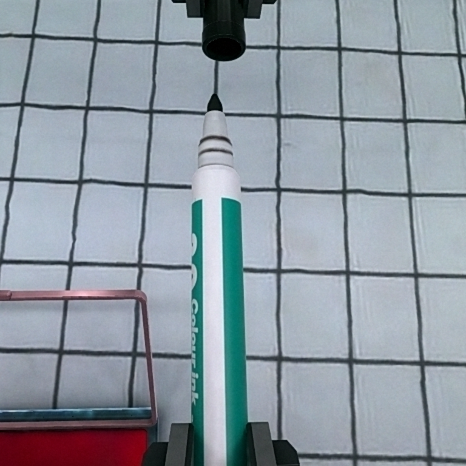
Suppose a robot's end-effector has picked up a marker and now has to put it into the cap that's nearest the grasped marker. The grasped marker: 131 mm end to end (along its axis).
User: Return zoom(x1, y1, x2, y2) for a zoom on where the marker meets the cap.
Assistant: zoom(120, 0, 350, 230)
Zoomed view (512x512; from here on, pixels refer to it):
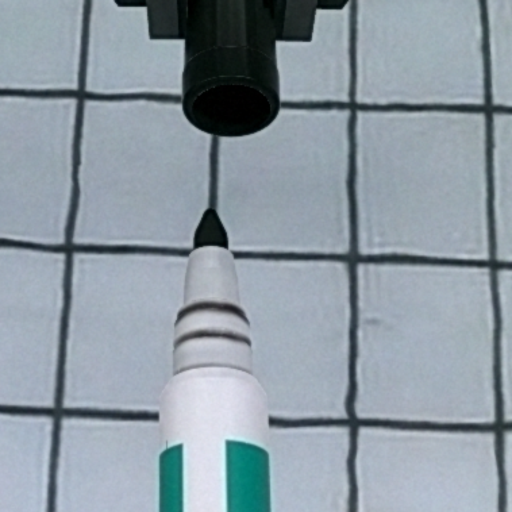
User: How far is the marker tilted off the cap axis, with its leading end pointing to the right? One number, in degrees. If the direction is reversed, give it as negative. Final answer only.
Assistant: 0
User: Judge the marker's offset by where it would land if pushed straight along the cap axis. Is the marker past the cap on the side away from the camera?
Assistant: No
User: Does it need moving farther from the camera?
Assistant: Yes.
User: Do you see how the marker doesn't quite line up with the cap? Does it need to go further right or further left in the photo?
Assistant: It needs to go further right.
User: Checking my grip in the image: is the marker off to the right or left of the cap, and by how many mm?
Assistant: Left, 3.6 mm
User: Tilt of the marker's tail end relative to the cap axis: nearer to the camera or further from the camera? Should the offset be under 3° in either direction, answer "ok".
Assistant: ok
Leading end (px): [210, 210]
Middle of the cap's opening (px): [231, 109]
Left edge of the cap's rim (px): [191, 110]
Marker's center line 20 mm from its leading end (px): [212, 327]
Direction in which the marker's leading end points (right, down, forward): [-0.02, -0.96, 0.28]
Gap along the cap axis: 20.9 mm
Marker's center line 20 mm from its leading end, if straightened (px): [211, 326]
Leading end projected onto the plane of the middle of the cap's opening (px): [209, 95]
